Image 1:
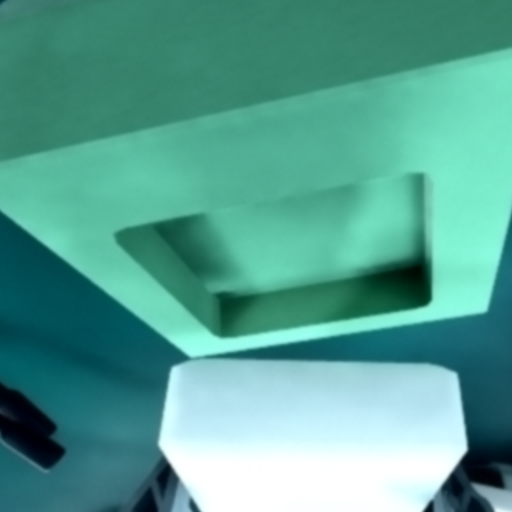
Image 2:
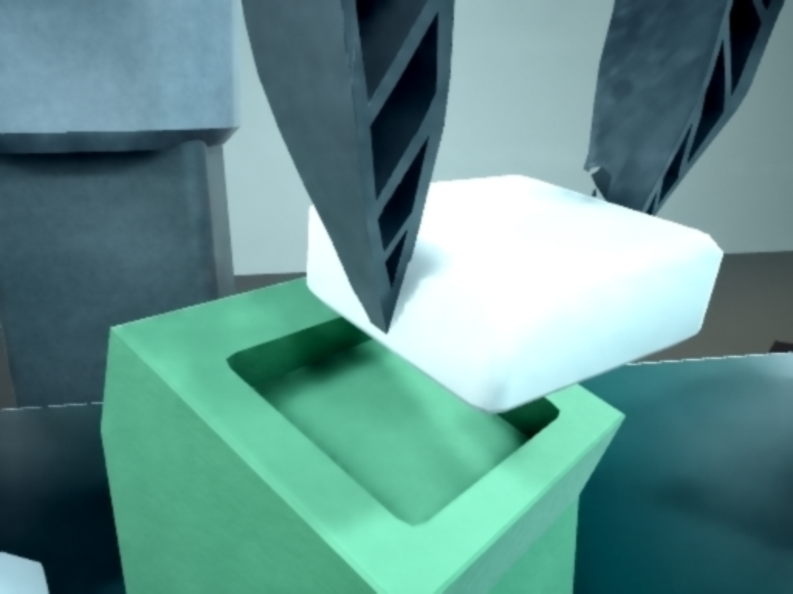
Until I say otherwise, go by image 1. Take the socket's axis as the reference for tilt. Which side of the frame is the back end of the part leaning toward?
Left
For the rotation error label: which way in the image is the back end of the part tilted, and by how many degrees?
Left, 5°
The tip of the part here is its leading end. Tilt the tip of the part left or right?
Left
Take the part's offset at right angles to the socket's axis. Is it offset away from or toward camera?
Away
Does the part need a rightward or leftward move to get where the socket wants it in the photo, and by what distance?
Leftward, 1 mm
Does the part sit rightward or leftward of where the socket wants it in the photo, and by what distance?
Rightward, 1 mm
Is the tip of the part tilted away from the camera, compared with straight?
Yes
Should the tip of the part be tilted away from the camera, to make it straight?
No
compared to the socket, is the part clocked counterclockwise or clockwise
clockwise
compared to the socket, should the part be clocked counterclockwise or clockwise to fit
counterclockwise
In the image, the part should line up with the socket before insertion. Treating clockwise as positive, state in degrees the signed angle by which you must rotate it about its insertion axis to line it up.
-14°
